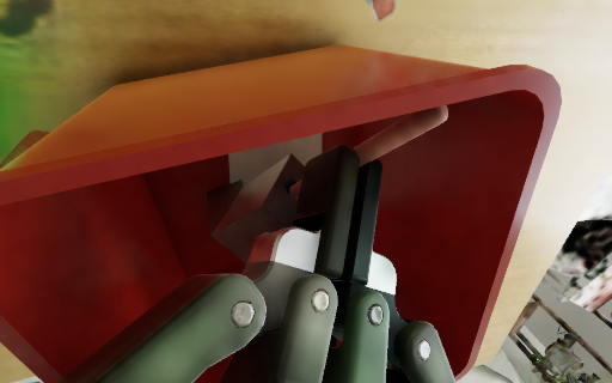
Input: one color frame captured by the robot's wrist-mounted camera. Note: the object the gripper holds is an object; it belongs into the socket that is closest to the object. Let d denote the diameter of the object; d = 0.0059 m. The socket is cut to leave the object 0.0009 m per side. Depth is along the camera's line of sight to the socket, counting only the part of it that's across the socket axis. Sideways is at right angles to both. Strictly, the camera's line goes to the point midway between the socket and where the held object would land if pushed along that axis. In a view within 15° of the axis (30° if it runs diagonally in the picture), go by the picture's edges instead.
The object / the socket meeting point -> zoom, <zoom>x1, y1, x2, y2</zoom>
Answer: <zoom>230, 130, 350, 250</zoom>
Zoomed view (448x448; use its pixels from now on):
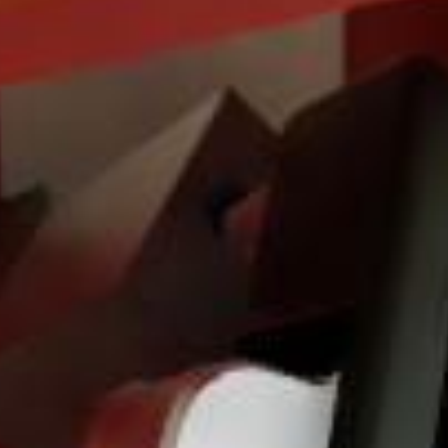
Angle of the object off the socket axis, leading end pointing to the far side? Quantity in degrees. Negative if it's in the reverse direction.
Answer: 11
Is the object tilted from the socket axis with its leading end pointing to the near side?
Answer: No
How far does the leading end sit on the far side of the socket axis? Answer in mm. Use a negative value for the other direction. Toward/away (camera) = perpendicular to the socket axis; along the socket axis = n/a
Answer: -3.1
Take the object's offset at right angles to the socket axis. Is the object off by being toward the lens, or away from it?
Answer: Toward the lens, 3.1 mm.
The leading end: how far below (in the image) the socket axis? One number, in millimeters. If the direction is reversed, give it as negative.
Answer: 2.5
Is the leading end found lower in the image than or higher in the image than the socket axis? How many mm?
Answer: Lower, 2.5 mm
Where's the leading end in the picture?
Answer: (241, 235)
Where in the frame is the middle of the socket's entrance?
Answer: (232, 212)
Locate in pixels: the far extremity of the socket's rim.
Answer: (253, 200)
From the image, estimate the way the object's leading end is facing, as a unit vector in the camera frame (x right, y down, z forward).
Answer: [-0.55, 0.31, 0.77]
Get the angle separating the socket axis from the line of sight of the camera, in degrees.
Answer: 48°
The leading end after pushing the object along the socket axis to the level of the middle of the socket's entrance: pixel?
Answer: (226, 244)
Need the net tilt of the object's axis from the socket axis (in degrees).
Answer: 11°
